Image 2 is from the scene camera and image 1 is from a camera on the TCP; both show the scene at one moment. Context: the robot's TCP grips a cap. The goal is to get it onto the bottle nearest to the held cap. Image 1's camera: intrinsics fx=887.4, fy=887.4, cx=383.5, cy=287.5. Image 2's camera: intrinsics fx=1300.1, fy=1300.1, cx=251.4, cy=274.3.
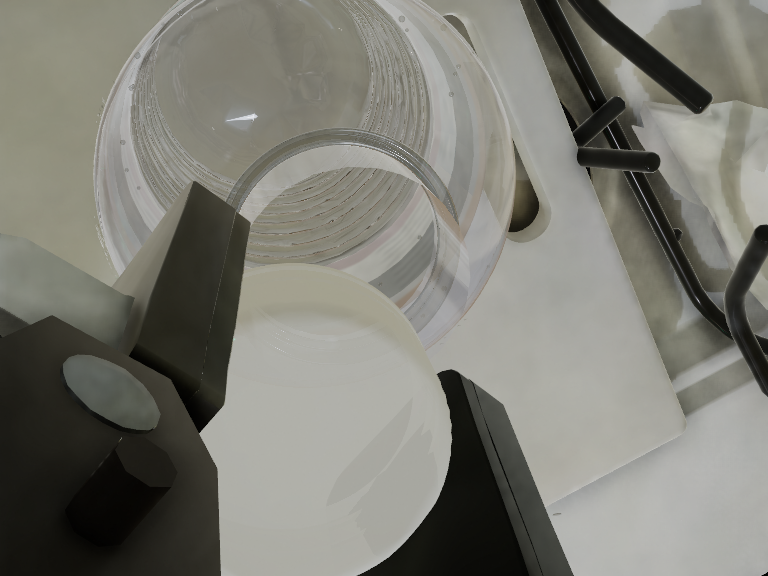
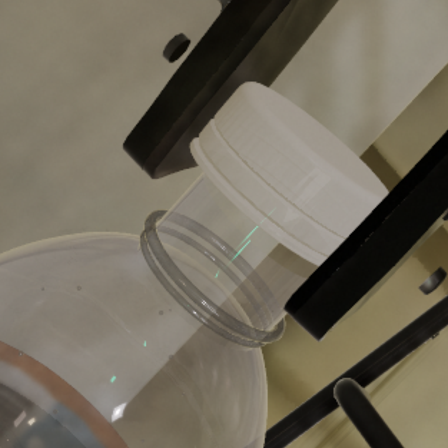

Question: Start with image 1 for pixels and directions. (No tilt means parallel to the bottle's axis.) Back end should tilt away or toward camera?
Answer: away

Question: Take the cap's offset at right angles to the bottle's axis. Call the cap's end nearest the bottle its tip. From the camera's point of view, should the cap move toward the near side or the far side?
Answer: Toward the near side.

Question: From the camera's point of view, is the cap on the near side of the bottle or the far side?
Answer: The far side.

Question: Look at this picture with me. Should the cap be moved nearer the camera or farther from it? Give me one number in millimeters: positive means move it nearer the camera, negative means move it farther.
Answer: +8.0 mm

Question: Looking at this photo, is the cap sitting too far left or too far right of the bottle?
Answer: It's sitting too far left.

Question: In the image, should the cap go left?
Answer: No
